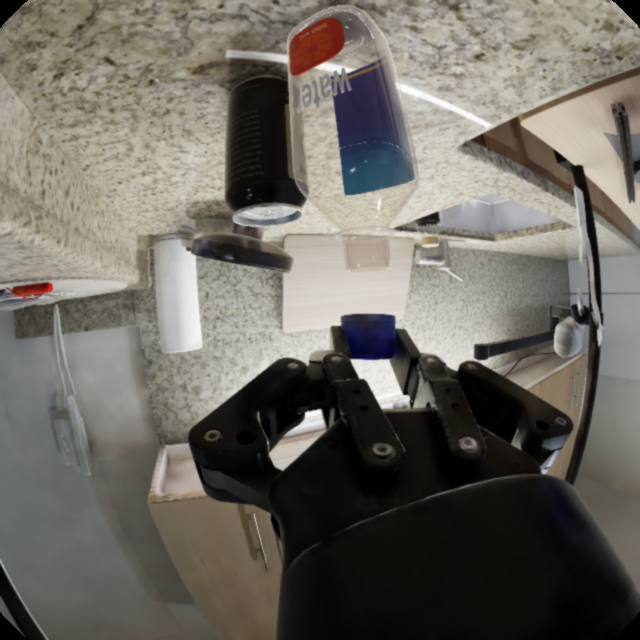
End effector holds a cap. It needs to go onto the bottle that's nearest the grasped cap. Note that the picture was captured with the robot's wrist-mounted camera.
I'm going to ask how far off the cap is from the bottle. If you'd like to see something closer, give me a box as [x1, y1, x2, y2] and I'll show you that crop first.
[280, 260, 420, 400]
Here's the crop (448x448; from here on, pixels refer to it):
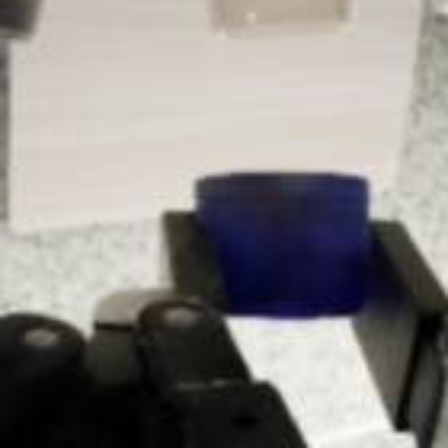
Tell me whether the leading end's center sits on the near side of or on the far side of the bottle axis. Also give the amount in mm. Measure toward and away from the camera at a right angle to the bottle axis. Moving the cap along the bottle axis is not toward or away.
Unclear from this view: somewhere between 13 mm to the near side and 13 mm to the far side. A closer look or another angle would help.
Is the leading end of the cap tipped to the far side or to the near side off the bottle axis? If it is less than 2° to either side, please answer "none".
far side
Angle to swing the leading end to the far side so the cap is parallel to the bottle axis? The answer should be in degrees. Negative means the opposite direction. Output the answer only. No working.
-10
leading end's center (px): (282, 181)
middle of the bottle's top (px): (283, 31)
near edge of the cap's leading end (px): (281, 170)
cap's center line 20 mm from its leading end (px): (281, 297)
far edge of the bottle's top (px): (283, 38)
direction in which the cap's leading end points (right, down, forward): [0.01, -1.00, 0.10]
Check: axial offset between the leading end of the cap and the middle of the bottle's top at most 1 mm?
no
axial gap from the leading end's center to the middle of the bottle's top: 25 mm
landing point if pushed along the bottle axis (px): (271, 36)
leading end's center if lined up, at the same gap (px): (294, 183)
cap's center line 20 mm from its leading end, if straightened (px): (288, 294)
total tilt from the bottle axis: 11°
